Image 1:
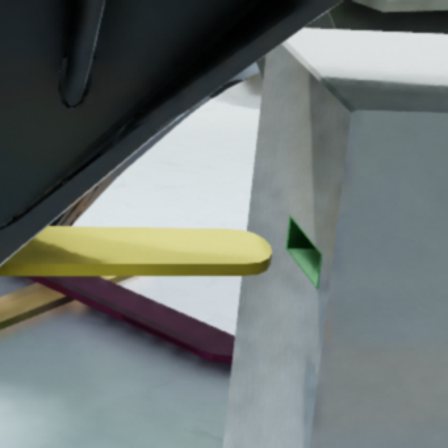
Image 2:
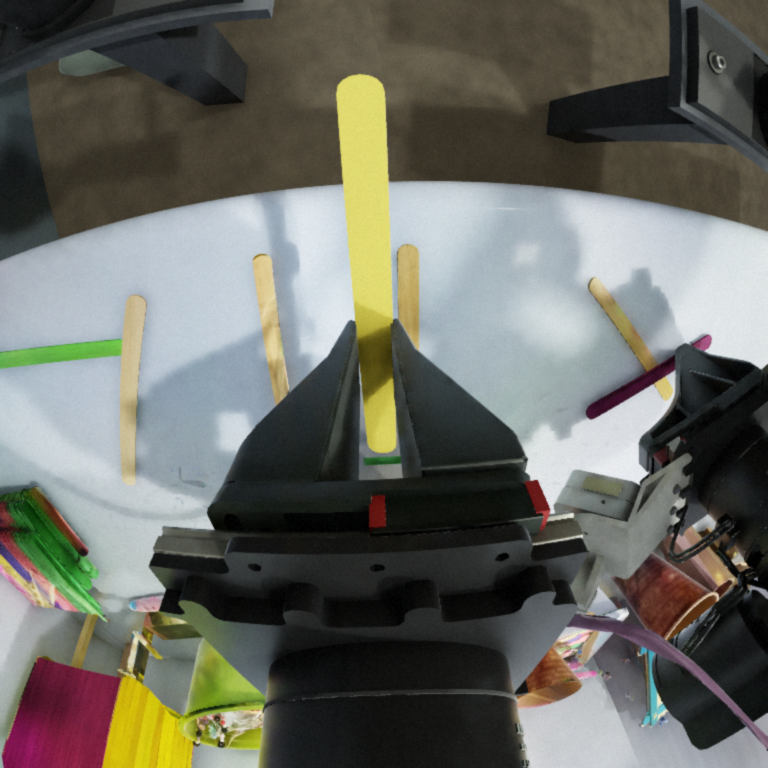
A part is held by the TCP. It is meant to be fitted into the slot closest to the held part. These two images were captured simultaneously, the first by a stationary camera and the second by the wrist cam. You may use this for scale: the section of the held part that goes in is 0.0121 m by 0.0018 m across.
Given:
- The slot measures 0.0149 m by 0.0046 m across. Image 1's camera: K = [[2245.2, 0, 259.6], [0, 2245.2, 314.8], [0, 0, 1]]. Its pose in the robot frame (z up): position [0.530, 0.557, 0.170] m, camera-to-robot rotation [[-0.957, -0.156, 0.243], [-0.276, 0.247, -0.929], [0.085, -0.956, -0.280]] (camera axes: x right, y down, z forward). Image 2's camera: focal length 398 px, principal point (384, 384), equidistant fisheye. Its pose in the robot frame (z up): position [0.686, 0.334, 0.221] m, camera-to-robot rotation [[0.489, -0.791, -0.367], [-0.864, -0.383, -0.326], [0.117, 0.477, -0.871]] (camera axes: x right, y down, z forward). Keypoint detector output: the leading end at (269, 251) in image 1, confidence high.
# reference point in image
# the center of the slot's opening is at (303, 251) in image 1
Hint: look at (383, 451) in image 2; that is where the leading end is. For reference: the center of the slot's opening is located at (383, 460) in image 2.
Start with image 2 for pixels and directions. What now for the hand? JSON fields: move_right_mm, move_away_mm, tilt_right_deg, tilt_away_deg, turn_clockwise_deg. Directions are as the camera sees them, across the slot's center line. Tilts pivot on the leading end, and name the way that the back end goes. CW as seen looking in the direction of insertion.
{"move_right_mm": 0.0, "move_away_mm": -0.1, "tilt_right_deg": 1, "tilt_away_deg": 0, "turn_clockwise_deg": -4}
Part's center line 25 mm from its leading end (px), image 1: (89, 250)
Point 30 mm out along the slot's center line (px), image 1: (87, 248)
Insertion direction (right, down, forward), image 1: [0.96, 0.01, 0.27]
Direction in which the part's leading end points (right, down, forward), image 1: [0.96, 0.00, 0.29]
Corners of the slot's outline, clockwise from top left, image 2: (365, 458), (400, 456), (401, 463), (365, 465)
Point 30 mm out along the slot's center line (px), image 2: (380, 399)
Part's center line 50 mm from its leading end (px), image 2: (375, 338)
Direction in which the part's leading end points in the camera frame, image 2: [0.05, 0.87, 0.48]
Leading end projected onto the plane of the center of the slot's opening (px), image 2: (383, 460)
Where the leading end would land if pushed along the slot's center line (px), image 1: (303, 252)
